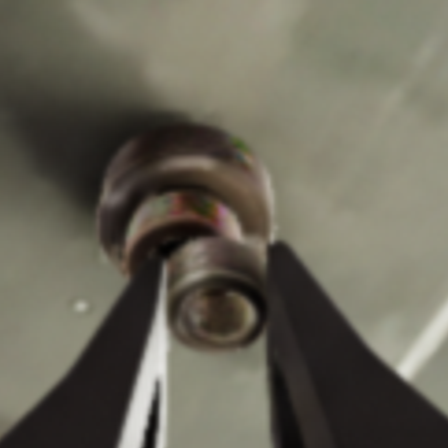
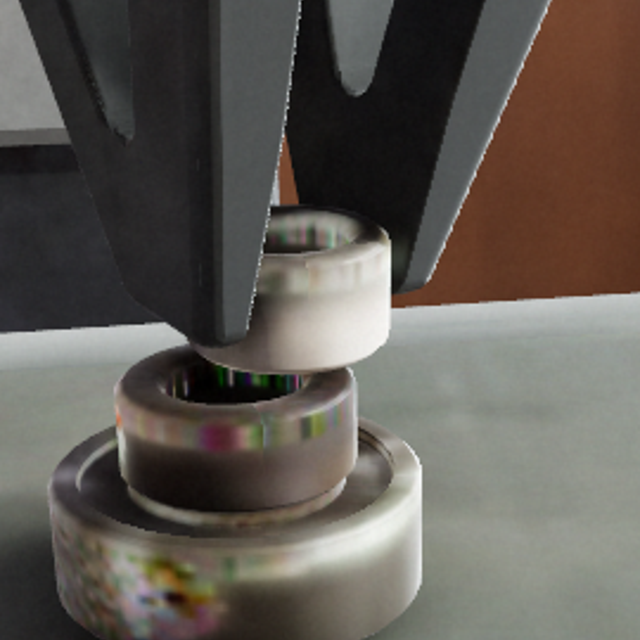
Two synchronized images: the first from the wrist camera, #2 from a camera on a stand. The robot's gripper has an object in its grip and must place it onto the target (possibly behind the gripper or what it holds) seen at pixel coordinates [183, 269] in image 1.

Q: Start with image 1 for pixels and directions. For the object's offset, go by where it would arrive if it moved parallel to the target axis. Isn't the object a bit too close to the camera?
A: Yes

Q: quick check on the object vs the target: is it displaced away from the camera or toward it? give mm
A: toward the camera, 1 mm

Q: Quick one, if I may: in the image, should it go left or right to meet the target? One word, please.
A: left

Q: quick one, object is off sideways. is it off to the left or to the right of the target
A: to the right
